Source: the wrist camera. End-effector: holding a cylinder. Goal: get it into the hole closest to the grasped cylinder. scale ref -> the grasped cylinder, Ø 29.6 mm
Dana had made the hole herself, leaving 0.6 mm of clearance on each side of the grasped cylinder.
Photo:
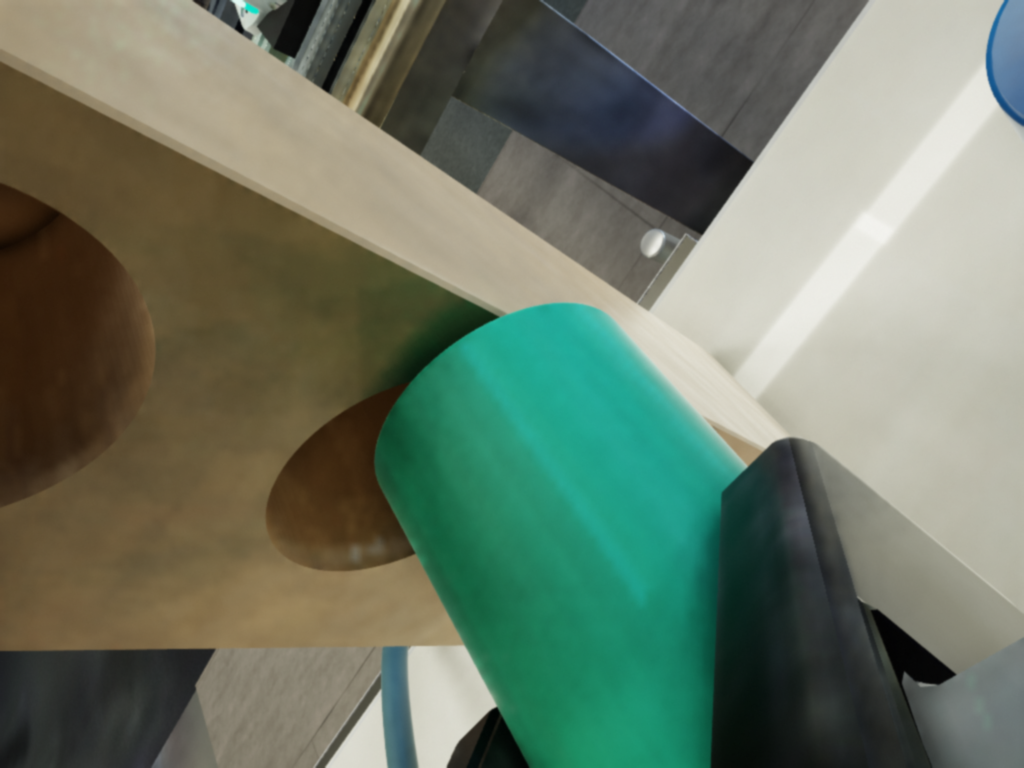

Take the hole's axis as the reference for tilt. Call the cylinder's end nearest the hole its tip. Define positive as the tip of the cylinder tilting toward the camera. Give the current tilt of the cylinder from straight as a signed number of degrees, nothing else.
3
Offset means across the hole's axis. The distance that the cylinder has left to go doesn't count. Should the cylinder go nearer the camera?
No
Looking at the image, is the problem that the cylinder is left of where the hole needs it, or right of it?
It's right of it.
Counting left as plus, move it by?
12.8 mm
